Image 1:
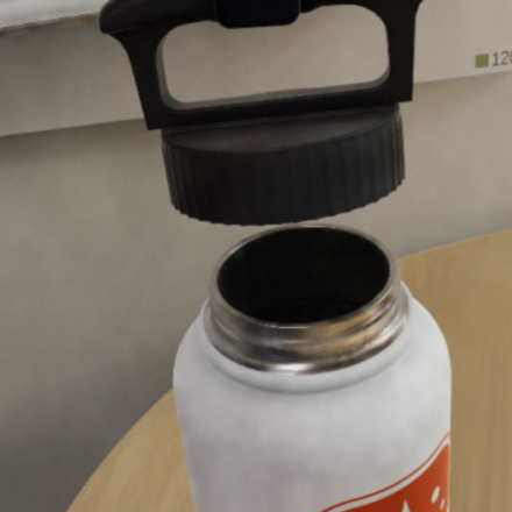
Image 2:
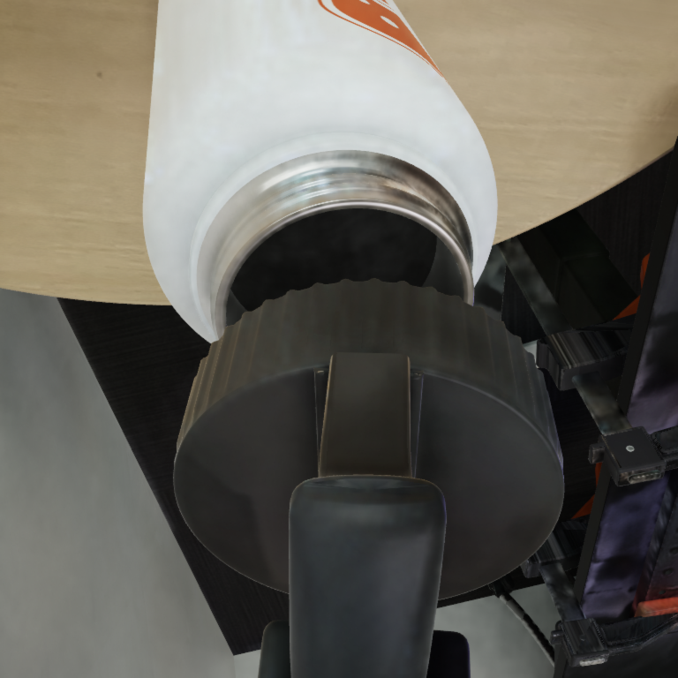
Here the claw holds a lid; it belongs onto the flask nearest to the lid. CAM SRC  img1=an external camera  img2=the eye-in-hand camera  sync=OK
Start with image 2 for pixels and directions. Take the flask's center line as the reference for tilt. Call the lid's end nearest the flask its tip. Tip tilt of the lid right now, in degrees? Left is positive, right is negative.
-11°
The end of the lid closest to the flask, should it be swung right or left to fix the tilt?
It should be swung left.
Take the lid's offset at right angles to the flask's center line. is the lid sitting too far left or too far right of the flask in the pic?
too far left
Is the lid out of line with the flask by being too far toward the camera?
No
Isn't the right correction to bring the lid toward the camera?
Yes
